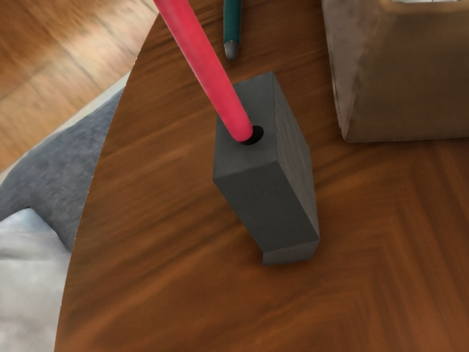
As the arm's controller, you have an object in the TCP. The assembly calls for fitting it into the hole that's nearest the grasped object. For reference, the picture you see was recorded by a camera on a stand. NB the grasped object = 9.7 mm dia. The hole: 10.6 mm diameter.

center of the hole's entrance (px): (251, 135)
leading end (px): (244, 136)
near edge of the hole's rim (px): (255, 142)
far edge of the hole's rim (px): (247, 128)
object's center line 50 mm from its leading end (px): (186, 29)
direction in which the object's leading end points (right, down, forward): [0.39, 0.63, 0.67]
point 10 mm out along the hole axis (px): (241, 117)
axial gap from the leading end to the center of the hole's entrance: 1 mm
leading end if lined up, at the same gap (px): (250, 133)
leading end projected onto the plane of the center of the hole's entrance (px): (246, 138)
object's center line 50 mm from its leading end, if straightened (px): (183, 30)
